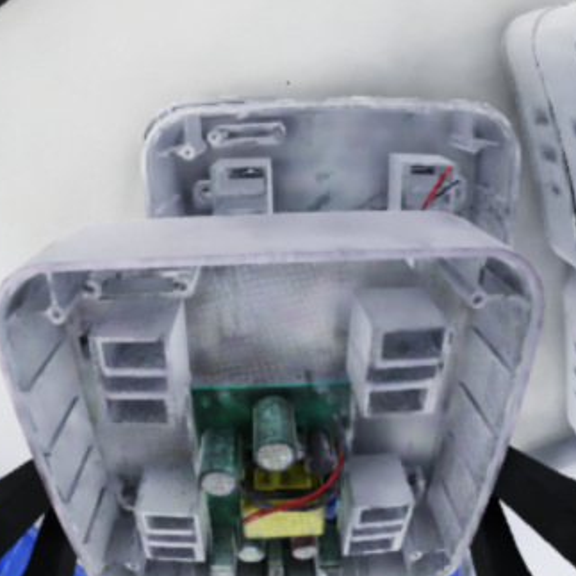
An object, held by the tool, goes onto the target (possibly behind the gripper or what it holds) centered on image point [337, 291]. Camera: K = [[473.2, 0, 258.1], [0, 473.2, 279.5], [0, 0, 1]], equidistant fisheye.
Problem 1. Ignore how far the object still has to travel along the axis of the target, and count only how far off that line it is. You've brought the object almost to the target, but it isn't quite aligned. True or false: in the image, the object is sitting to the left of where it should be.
True
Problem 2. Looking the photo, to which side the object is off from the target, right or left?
Left
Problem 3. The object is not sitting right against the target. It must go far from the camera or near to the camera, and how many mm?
Near to the camera, by 20 mm.
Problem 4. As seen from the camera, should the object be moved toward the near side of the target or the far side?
near
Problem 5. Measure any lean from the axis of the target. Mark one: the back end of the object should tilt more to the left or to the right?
left
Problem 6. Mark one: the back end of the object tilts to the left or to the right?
right
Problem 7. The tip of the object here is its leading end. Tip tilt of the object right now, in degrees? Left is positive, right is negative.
+5°
